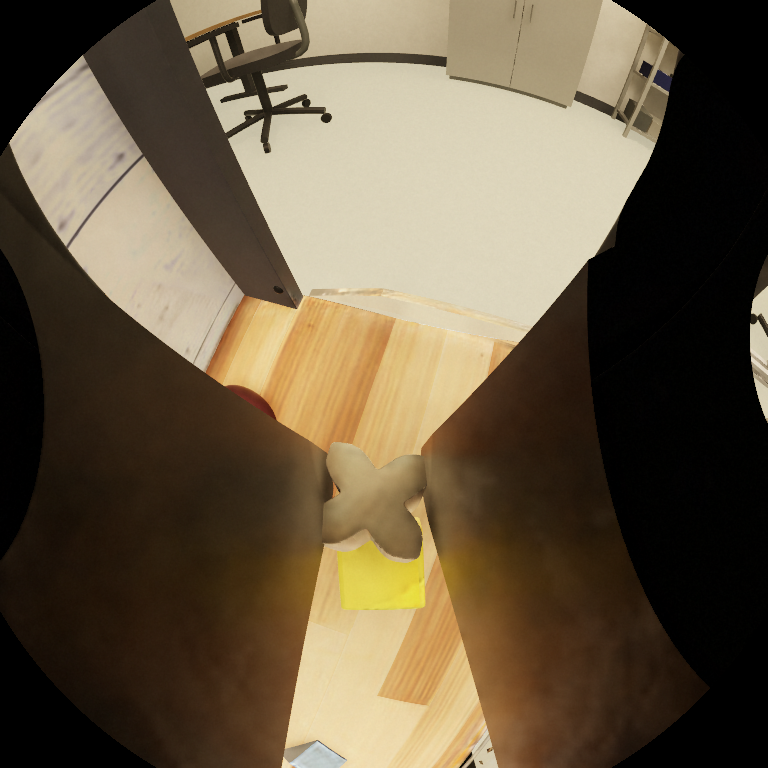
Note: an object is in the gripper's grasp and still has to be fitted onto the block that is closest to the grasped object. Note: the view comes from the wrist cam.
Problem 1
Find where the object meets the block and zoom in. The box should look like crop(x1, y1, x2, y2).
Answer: crop(190, 310, 530, 650)
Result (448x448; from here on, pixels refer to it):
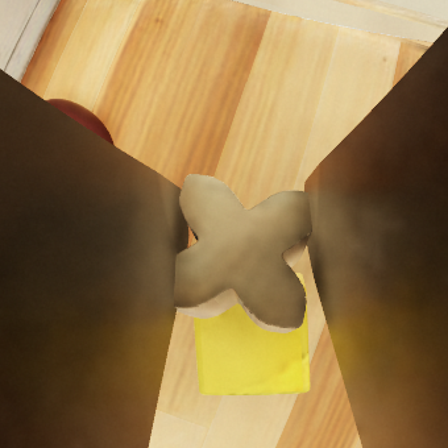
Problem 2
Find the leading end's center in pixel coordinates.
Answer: (244, 273)
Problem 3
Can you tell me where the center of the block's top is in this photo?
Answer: (250, 345)
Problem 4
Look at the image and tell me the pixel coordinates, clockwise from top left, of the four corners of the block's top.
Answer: (191, 291), (305, 287), (310, 393), (198, 396)
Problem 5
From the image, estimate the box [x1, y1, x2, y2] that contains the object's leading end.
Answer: [179, 214, 306, 334]
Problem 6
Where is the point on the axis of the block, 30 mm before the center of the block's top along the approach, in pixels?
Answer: (240, 393)
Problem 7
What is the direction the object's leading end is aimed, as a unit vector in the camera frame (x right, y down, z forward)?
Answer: [0.01, 0.57, 0.82]
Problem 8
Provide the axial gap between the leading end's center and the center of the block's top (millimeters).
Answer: 9
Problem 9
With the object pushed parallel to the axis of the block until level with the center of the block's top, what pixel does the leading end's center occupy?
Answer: (247, 268)
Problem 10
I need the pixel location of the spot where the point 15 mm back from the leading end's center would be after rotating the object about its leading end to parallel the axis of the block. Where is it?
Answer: (238, 284)
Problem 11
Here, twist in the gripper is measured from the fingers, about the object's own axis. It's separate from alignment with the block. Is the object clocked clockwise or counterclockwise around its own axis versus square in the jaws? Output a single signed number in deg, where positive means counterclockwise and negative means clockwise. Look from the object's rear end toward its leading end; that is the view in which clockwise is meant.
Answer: -13
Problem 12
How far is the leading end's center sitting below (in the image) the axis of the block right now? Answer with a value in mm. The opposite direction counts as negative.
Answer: -20
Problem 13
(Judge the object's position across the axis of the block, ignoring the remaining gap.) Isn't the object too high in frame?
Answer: Yes
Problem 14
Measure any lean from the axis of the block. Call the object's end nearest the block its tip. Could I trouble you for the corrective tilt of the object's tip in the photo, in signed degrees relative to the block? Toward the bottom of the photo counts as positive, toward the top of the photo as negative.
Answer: -18°
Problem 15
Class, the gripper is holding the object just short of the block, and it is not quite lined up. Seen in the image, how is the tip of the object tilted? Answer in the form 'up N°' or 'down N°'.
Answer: down 18°
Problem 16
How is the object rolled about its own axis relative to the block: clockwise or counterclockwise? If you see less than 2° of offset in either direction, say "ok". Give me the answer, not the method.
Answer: clockwise
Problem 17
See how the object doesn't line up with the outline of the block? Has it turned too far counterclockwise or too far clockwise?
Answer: clockwise
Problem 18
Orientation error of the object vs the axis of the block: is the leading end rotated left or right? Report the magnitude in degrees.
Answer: 2° left
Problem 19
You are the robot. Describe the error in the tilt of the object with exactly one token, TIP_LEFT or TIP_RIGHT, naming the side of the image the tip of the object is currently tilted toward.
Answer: TIP_LEFT
